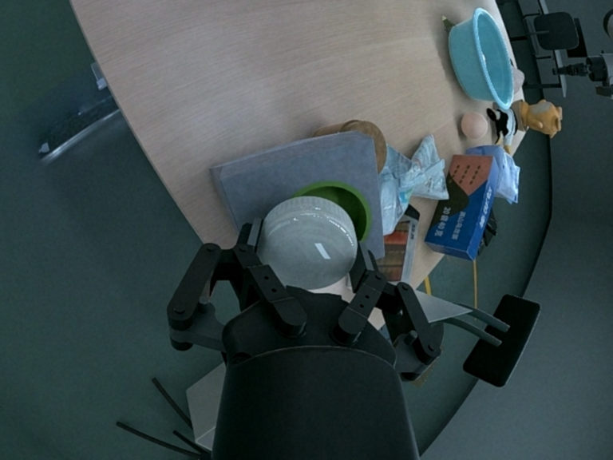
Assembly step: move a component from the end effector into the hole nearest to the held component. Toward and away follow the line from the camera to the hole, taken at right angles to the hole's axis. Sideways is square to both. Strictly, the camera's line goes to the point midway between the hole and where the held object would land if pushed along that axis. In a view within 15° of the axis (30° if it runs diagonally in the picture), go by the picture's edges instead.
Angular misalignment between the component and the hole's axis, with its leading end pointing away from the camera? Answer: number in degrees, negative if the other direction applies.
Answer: -0.2
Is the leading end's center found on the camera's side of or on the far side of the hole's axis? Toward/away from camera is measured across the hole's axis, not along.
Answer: Camera's side
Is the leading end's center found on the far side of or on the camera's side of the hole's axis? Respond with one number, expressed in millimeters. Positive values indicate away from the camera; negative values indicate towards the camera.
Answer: -12.4
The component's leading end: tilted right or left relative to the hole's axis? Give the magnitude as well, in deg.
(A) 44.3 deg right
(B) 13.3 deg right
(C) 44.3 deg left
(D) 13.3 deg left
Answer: B
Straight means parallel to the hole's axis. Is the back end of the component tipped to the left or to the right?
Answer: left
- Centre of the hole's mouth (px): [325, 228]
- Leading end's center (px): [307, 237]
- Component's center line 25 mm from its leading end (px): [307, 259]
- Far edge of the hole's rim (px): [339, 260]
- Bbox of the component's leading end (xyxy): [261, 195, 354, 271]
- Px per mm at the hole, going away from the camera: 1.0
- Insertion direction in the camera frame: [-0.21, -0.48, 0.85]
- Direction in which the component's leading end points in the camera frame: [0.01, -0.57, 0.82]
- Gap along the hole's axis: 19.9 mm
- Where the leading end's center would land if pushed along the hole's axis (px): [302, 224]
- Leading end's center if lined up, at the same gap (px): [331, 240]
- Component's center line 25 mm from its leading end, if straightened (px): [315, 256]
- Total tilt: 13.3 deg
